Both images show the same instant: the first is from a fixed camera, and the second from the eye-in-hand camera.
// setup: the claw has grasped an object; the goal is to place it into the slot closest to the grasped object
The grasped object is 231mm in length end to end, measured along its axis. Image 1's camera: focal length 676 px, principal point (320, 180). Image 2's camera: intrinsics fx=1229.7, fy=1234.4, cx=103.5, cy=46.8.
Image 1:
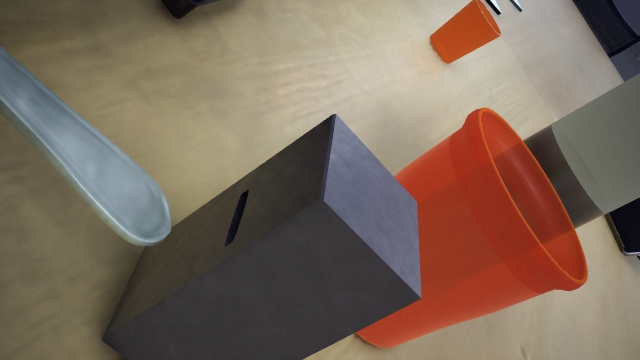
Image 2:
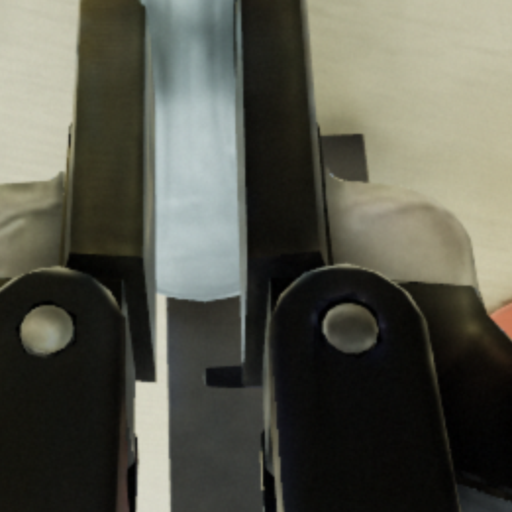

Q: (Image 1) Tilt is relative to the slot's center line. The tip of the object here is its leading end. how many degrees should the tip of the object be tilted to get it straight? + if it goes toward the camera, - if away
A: +2°

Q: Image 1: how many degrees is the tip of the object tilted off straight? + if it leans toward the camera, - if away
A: -2°

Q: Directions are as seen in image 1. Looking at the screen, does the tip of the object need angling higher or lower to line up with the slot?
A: Higher

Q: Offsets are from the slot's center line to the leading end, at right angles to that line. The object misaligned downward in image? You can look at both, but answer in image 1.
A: Yes
